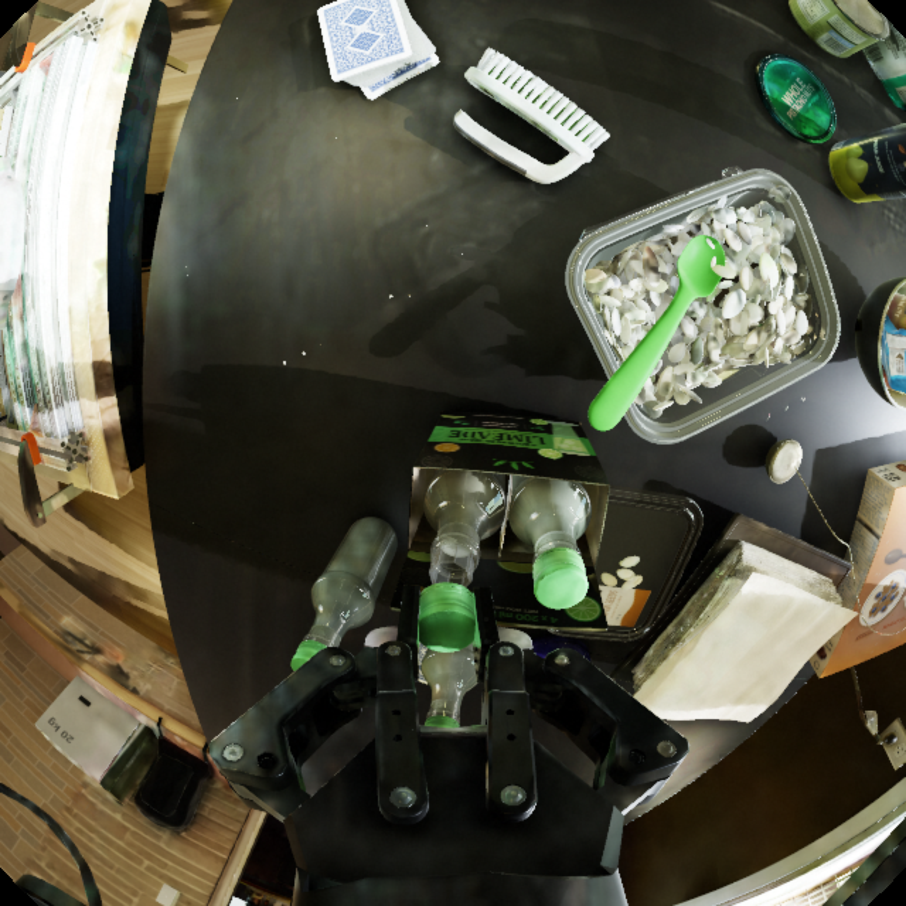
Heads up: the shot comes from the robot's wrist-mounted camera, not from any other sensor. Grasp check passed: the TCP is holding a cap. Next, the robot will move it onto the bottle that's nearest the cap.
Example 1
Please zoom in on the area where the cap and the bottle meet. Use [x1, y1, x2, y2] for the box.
[370, 490, 520, 640]
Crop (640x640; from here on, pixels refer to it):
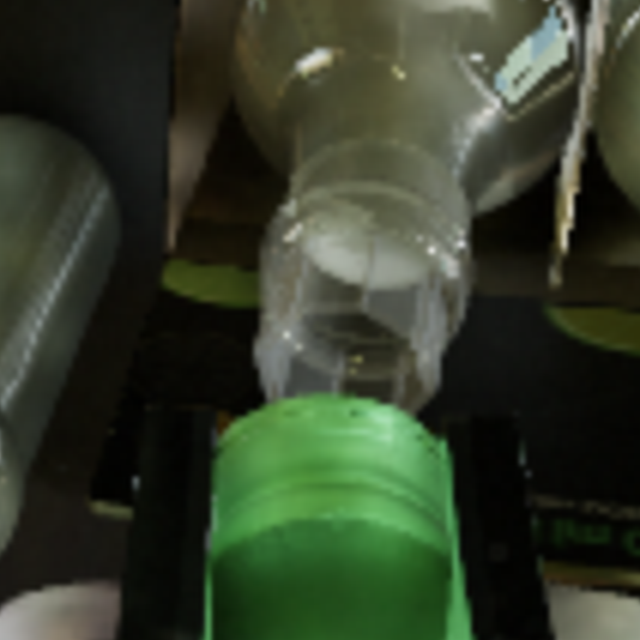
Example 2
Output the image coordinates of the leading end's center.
x=325, y=486
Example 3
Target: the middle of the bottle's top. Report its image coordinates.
x=344, y=372
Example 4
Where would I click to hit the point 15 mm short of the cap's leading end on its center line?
x=329, y=593
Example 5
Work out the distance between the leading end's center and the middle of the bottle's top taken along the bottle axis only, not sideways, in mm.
19 mm
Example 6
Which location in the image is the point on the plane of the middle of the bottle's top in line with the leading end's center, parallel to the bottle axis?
x=348, y=371
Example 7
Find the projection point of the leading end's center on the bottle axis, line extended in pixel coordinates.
x=321, y=487
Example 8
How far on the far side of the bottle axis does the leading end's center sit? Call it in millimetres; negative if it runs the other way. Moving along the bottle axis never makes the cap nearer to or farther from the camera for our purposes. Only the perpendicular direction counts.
0
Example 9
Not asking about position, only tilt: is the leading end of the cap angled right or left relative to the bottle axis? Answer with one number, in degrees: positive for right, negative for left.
-9.2
